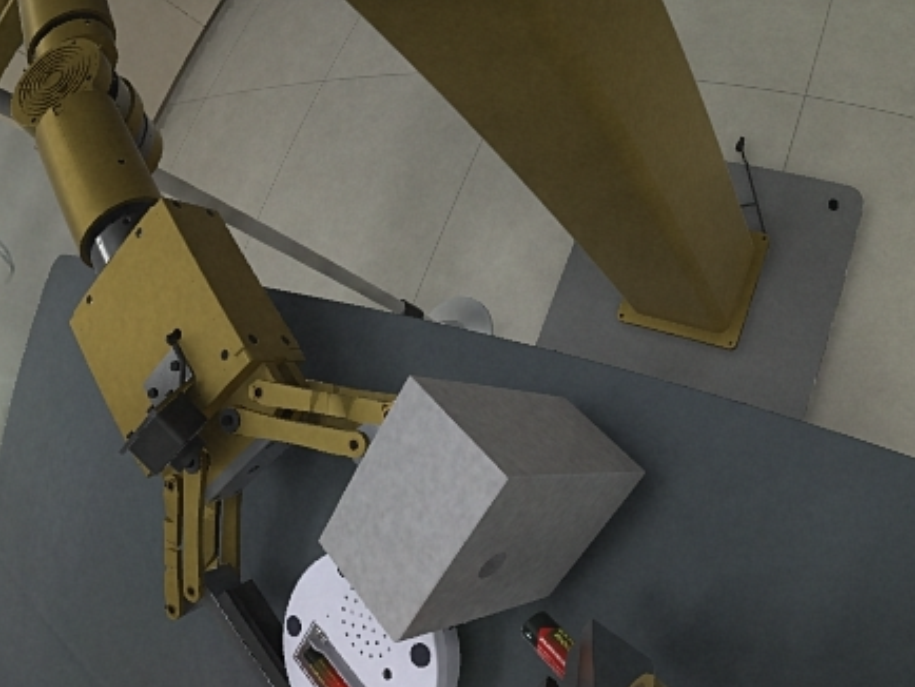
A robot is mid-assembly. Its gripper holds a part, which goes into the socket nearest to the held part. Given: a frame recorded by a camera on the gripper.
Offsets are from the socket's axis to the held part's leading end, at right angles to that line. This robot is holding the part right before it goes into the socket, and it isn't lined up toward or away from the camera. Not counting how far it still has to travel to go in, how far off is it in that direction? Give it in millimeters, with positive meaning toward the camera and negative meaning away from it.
-4 mm

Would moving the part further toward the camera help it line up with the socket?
Yes

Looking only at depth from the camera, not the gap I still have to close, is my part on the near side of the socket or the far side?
It's on the far side.

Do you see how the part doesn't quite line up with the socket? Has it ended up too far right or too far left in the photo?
It's ended up too far left.

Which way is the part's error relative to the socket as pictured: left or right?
Left

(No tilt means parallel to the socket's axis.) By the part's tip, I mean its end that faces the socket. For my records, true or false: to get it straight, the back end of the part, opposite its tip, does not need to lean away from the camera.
False

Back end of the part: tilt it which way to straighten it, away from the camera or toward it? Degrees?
Away from the camera, 9.7°

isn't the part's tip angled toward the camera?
no
